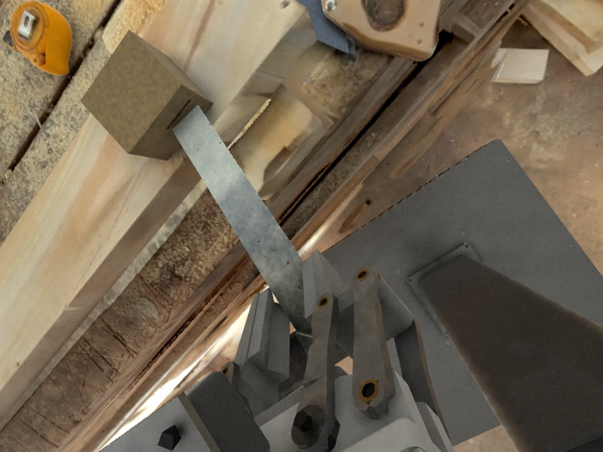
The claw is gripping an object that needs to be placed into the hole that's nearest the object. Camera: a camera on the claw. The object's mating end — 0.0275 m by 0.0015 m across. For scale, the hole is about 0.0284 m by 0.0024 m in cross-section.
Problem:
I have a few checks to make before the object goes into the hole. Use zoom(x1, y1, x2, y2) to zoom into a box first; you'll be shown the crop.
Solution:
zoom(130, 60, 270, 200)
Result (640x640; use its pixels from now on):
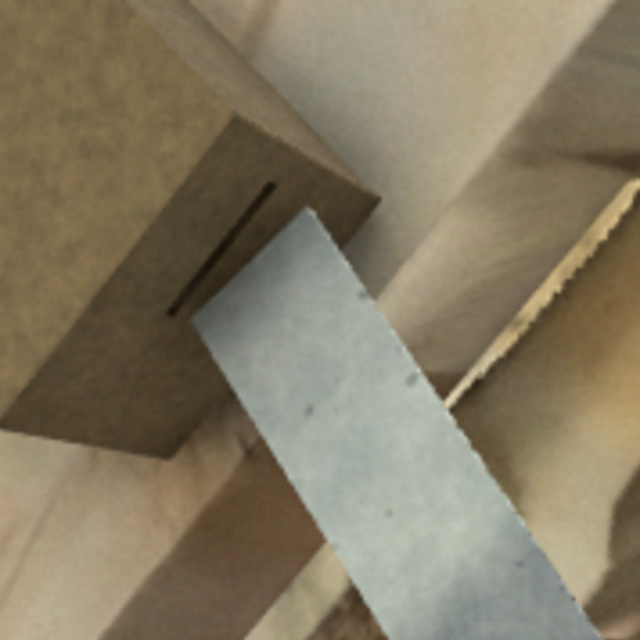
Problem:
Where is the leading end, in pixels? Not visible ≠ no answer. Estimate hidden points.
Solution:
(250, 265)
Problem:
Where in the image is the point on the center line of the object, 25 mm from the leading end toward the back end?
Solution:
(320, 372)
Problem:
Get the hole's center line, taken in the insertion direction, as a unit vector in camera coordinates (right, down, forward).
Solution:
[-0.69, -0.72, 0.10]
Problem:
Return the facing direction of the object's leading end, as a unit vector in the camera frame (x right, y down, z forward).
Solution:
[-0.55, -0.79, 0.28]
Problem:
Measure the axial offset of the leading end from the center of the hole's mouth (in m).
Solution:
0.0031 m
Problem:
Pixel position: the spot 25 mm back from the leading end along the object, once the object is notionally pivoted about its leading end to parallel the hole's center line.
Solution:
(350, 370)
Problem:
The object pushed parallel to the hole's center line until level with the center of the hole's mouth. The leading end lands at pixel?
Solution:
(238, 253)
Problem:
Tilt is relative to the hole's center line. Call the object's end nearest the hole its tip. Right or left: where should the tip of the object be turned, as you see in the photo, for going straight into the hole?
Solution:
left
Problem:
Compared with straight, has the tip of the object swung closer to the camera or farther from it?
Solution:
farther
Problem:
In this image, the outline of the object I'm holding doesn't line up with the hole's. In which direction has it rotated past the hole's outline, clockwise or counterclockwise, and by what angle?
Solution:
Clockwise, 3°.
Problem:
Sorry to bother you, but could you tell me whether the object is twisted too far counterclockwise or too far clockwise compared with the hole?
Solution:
Clockwise
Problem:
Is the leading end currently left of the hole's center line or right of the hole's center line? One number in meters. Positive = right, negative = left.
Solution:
0.0020
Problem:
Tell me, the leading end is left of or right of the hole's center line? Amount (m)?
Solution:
Right, 0.0020 m
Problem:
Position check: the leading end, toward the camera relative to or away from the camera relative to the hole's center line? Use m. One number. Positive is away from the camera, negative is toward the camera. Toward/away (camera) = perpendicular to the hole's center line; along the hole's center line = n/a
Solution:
0.0037
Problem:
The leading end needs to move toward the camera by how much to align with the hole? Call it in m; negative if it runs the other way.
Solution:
0.0037
